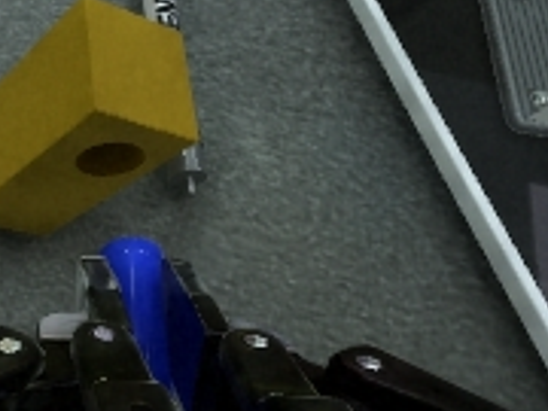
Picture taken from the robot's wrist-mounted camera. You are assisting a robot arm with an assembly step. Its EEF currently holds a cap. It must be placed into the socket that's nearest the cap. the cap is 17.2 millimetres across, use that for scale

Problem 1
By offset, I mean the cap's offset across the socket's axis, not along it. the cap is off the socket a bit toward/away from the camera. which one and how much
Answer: away, 7.3 mm
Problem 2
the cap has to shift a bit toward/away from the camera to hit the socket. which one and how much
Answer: toward, 7.3 mm
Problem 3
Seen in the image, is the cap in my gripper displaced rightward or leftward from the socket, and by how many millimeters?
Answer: Rightward, 2.7 mm
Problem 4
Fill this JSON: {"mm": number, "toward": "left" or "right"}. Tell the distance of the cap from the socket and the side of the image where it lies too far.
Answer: {"mm": 2.7, "toward": "right"}
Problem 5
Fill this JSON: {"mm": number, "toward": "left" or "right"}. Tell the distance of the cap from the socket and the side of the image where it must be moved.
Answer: {"mm": 2.7, "toward": "left"}
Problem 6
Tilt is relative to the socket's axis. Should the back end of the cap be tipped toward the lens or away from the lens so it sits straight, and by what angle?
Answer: Away from the lens, 10°
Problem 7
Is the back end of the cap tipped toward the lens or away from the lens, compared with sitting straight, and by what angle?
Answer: Toward the lens, 10°
